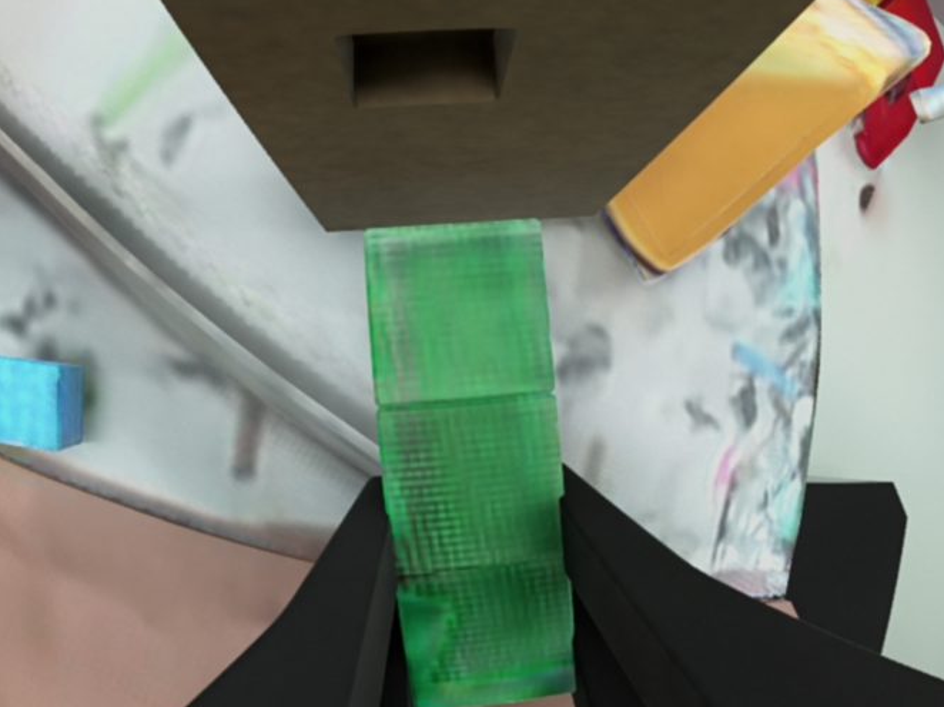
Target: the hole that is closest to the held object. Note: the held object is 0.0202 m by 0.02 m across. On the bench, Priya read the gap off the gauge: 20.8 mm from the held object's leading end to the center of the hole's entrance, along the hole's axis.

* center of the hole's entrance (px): (426, 71)
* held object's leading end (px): (448, 236)
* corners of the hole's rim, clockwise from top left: (333, 35), (517, 27), (498, 101), (353, 108)
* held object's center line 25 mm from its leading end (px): (464, 431)
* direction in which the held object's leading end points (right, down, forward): [-0.08, -0.98, 0.18]
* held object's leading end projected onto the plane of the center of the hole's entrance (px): (438, 88)
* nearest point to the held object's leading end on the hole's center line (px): (434, 228)

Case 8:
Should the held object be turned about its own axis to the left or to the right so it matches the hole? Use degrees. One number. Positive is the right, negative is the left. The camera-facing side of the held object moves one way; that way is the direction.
-1

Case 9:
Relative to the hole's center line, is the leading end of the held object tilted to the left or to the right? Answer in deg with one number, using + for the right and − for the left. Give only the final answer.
0

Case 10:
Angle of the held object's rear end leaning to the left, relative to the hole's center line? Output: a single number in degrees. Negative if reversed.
0

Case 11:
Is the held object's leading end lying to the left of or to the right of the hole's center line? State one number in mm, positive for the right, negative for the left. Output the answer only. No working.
2

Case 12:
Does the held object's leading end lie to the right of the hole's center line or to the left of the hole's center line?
right

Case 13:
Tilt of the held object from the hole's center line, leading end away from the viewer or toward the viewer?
toward

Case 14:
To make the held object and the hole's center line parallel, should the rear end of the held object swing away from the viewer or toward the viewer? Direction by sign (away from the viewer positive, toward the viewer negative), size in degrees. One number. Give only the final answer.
-3

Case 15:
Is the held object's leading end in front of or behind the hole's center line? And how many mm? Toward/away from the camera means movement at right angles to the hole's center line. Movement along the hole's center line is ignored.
5 mm behind

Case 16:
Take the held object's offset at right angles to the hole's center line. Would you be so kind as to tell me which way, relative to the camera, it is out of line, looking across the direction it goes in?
Away from the camera
